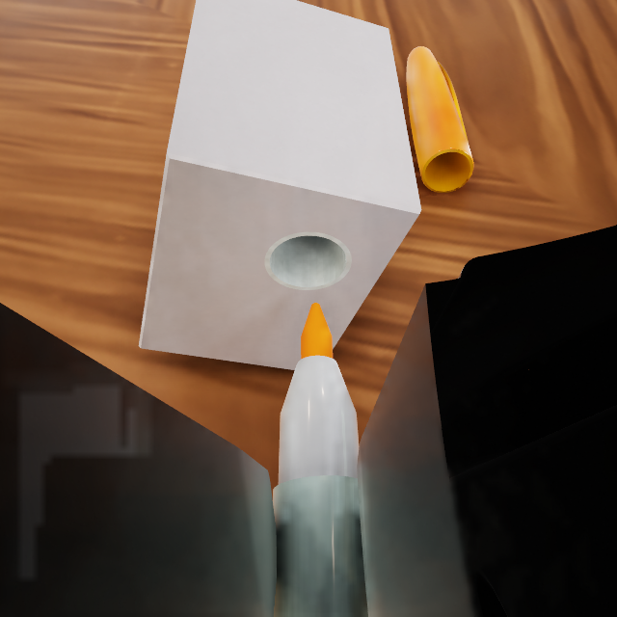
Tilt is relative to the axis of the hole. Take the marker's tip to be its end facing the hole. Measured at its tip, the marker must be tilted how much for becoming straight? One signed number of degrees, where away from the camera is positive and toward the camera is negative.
+9.4°
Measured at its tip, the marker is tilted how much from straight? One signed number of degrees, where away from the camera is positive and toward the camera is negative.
-9.4°
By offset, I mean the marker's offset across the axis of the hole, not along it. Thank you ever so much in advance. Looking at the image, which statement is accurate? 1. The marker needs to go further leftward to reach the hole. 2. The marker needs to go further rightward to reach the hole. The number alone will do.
1
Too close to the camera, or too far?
Too close.
